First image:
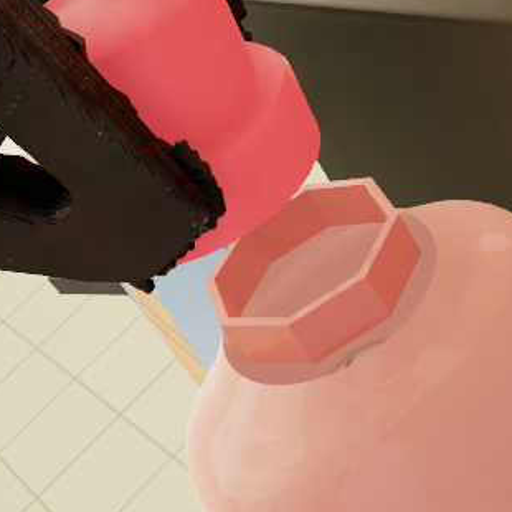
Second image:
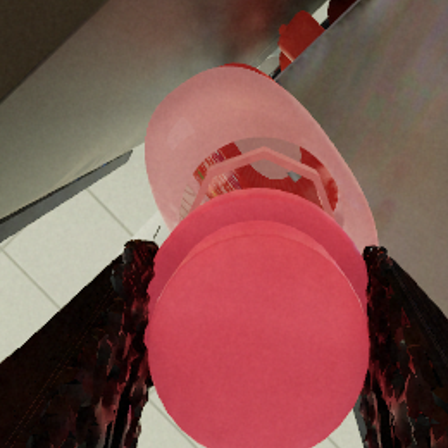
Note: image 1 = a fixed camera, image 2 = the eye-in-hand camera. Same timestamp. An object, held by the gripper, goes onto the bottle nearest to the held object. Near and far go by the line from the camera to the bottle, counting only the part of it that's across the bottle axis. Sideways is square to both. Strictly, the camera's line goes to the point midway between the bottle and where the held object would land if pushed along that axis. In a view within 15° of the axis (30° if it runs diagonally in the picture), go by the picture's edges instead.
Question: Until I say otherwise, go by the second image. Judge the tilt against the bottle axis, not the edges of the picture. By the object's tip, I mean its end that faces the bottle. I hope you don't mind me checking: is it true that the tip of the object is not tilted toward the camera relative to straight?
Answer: Yes
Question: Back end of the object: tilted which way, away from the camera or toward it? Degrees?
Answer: Toward the camera, 7°
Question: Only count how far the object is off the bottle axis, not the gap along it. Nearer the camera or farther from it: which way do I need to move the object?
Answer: Nearer the camera.
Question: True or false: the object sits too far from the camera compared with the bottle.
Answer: True
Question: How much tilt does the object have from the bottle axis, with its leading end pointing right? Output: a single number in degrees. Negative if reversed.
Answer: 0
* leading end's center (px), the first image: (193, 179)
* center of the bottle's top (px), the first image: (298, 248)
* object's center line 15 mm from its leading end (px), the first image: (145, 87)
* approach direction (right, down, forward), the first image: [0.46, 0.72, 0.53]
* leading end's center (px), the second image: (258, 296)
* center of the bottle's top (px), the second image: (261, 228)
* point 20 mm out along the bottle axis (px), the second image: (261, 259)
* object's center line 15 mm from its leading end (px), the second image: (258, 321)
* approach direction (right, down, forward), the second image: [0.00, -0.04, 1.00]
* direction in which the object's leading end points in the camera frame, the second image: [0.00, 0.09, 1.00]
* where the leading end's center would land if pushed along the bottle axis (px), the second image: (258, 266)
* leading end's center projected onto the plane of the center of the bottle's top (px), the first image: (252, 263)
